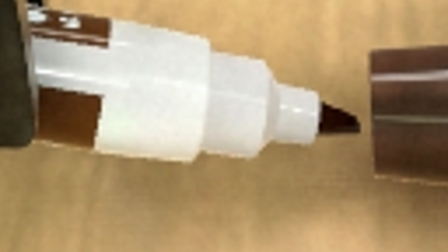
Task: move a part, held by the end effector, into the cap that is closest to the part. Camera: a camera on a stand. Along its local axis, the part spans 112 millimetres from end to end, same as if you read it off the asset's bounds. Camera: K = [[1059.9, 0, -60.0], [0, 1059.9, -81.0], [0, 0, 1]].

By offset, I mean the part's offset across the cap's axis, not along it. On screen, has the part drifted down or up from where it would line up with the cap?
Down

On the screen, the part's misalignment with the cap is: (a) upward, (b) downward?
(b) downward

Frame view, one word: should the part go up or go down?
up

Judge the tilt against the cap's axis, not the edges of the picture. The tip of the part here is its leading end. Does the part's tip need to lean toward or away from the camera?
It needs to lean toward the camera.

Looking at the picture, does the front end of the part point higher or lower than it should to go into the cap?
lower
